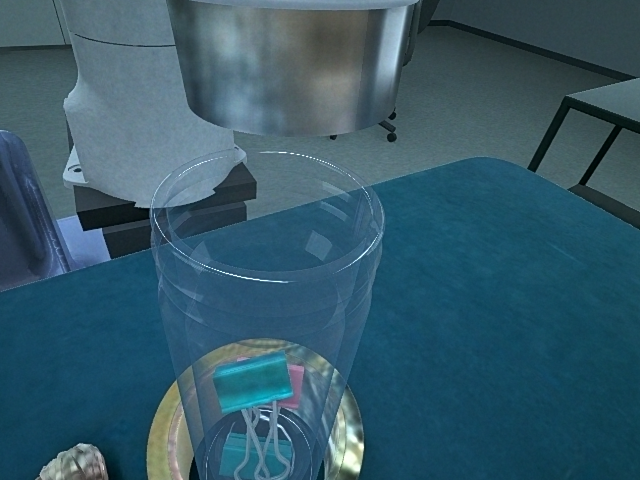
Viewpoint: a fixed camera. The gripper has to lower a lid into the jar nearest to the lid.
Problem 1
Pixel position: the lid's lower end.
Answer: (293, 96)

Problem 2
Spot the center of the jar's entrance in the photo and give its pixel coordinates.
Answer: (273, 198)

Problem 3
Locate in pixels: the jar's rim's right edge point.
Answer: (372, 205)

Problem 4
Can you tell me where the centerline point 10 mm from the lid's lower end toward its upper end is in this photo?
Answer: (292, 50)

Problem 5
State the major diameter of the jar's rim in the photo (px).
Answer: 208

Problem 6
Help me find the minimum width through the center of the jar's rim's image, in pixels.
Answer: 119

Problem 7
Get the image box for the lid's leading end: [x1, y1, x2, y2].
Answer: [187, 70, 394, 137]

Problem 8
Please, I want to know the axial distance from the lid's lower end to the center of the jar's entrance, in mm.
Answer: 26

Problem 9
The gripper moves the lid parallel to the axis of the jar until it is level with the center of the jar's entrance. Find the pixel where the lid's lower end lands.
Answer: (286, 190)

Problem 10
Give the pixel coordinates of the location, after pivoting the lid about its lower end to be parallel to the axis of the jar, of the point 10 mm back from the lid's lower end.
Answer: (296, 50)

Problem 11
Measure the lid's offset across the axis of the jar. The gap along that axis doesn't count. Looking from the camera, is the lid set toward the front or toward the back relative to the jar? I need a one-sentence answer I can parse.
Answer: It is set toward the back.

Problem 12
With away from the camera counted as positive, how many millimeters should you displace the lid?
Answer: -4 mm

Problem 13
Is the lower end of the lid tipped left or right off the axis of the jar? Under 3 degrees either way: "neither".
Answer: Right

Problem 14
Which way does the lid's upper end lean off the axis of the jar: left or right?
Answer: Left

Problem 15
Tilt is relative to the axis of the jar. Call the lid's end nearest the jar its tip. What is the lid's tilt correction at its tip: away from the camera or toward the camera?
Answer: The tip needs 2° away from the camera.

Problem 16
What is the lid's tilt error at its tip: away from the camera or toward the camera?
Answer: The tip is off by 2° toward the camera.
